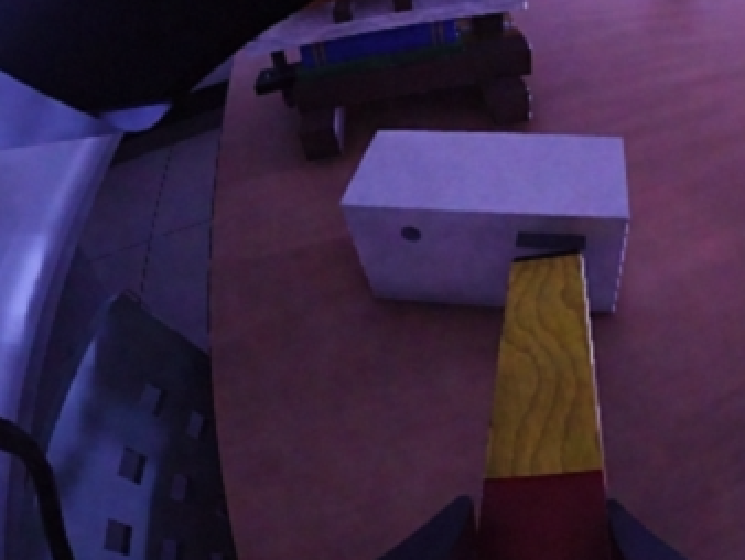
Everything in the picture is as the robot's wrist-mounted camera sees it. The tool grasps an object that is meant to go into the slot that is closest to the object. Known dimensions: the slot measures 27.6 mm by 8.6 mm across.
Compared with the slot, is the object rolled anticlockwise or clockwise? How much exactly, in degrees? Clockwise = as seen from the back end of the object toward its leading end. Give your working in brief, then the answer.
Across its leading end, its midline runs from [515, 258] to [578, 249]
Matched to the slot, that would run from [514, 253] to [579, 254]
So it's rolled about 10° anticlockwise
Answer: Anticlockwise, 10°
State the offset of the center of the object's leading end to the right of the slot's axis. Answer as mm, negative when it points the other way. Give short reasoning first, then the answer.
Leading end at [546, 254], slot at [550, 241]
Gap along the axis ≈ 6.9 mm
Pushed straight in, it lands at [547, 240]
Its miss has a component of 2.4 px to the left
Scale that way ≈ 2.6 px/mm
Offset = 2.4 / 2.6 = 0.9 mm
Answer: -0.9
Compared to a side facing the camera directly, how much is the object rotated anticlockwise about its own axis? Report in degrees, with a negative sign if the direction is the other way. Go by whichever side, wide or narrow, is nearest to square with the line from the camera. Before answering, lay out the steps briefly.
Across its leading end, its midline runs from [515, 258] to [578, 249]
Square to the camera, that would run from [514, 254] to [579, 254]
So it's rolled about 9° anticlockwise
Answer: 9
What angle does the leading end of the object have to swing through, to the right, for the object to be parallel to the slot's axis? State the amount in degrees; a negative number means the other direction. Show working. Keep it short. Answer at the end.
Leading end at [546, 254]
50 mm back along its center line: [546, 345]
If it were straight, that would be at [537, 372]
The difference has a component of 7.1 px to the right
At about 3.29 px/mm, that's 7.1 / 3.29 = 2.2 mm
Its back end leans asin(2.2 / 50) = 3° that way, so its leading end points to the left
Answer: 3
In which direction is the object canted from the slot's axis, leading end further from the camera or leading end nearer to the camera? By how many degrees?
Further, 16°
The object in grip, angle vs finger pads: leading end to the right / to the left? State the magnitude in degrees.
0°
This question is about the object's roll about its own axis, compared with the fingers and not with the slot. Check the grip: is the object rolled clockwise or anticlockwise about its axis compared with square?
Anticlockwise
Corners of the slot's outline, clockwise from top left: [514, 232], [586, 235], [585, 250], [515, 247]
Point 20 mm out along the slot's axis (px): [547, 282]
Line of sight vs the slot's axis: 47°
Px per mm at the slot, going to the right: 2.6
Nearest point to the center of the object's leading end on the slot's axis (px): [549, 254]
